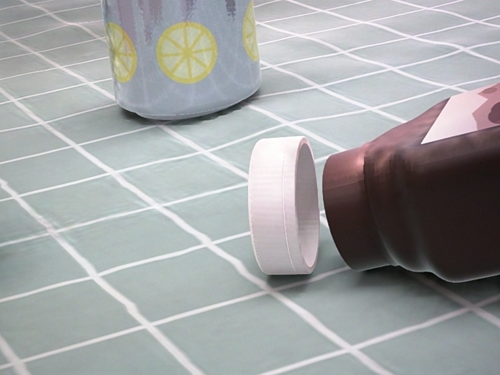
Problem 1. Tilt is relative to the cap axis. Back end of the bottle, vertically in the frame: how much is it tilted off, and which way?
10.1°, up
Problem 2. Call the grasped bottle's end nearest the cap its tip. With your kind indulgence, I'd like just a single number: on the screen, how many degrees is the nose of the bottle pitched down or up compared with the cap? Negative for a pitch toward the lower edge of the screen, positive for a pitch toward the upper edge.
-10.1°
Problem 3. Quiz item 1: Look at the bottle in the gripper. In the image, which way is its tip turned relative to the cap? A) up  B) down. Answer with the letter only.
B
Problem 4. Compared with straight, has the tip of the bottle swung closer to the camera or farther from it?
farther
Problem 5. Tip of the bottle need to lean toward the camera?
Yes
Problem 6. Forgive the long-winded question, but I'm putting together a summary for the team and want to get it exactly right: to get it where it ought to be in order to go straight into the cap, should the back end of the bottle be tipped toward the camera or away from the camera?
Away
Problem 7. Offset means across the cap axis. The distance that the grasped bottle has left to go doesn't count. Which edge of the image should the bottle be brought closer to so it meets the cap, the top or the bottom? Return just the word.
top
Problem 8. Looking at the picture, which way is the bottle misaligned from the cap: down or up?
Down
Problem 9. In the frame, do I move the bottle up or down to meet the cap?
up
